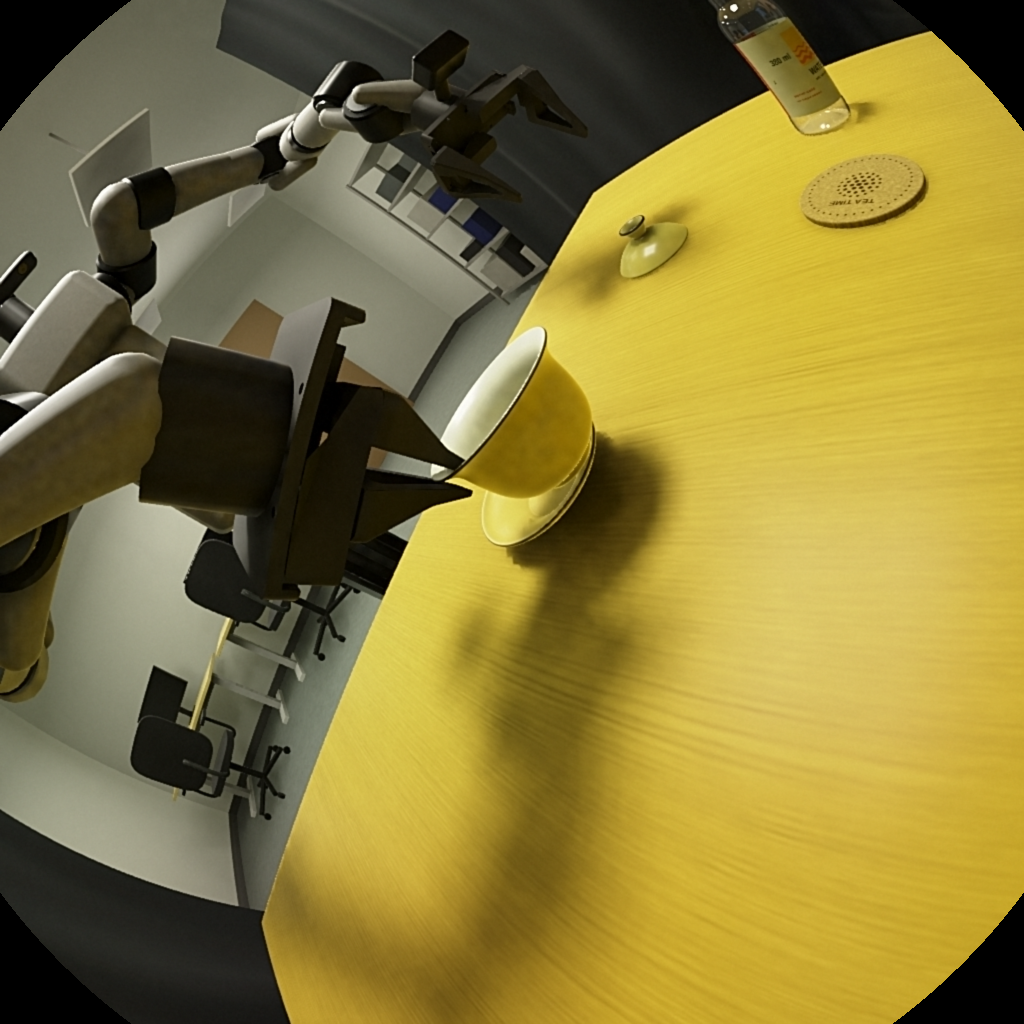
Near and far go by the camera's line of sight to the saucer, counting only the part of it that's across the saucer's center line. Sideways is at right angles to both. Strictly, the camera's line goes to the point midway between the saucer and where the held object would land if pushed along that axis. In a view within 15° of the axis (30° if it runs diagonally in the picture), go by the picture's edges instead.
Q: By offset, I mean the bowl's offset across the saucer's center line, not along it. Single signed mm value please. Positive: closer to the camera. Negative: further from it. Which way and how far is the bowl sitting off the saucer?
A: 32

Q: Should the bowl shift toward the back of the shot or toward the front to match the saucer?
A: Toward the back

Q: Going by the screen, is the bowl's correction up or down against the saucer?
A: The correction is down on the screen.

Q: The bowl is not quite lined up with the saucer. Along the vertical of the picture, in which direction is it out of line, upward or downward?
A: Upward

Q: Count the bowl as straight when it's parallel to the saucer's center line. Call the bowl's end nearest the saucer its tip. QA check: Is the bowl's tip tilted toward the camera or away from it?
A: The tip is tilted 6° toward the camera.

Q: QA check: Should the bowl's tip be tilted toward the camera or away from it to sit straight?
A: The tip should be tilted 6° away from the camera.
